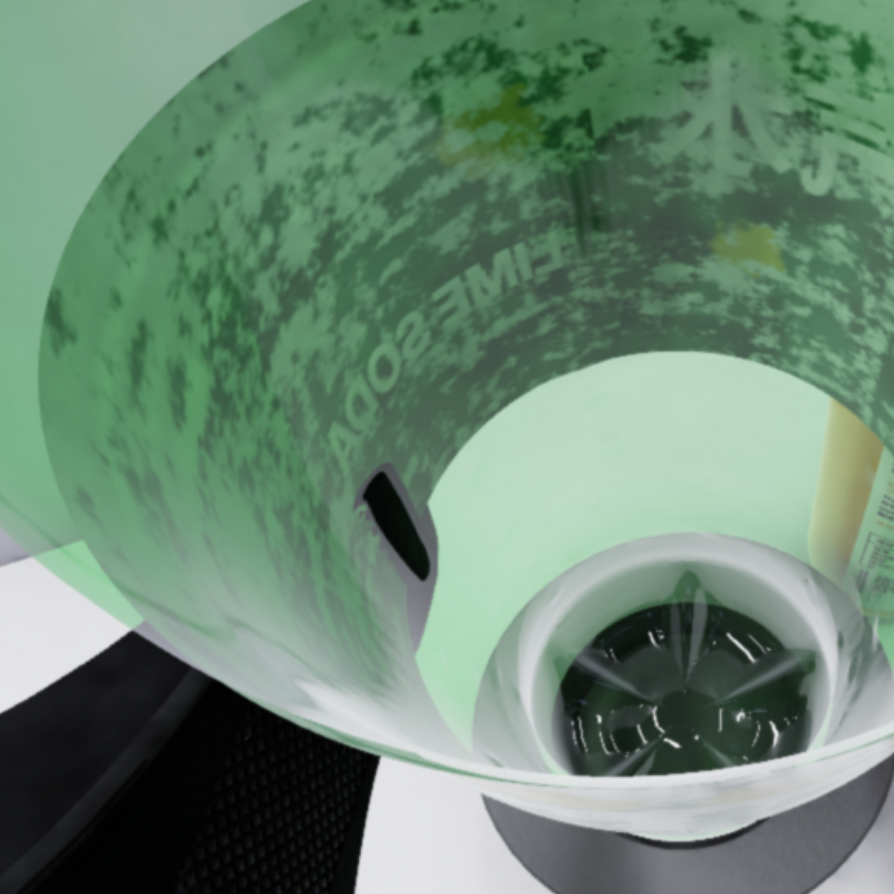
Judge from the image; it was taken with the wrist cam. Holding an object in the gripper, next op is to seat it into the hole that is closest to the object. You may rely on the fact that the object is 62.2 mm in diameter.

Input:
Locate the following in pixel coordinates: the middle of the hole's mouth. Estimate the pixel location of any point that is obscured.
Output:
(682, 722)
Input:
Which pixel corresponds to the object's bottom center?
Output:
(682, 717)
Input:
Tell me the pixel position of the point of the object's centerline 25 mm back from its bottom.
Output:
(680, 696)
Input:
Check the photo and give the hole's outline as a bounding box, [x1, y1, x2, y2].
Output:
[551, 602, 815, 849]
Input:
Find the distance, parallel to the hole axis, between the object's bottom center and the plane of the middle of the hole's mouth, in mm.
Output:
Can't tell exactly from nearly end-on: roughly 1 to 20 mm. A look from the side would help.
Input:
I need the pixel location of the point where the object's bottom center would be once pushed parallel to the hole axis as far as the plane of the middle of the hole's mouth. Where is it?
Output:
(684, 720)
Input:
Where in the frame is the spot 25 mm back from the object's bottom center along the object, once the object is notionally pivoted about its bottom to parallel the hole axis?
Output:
(674, 695)
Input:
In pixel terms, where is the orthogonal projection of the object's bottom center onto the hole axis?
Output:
(680, 718)
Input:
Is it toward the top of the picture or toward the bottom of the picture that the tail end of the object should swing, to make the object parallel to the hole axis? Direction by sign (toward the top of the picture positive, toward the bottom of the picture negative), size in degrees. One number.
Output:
1
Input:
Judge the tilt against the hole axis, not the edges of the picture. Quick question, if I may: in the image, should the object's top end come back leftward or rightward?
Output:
It should come back 3° leftward.
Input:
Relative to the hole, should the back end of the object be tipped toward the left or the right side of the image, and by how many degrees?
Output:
Toward the left side, 3 degrees
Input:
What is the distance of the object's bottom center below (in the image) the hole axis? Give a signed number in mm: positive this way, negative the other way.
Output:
-0.4
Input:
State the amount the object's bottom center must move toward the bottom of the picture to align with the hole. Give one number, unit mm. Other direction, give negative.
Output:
0.4
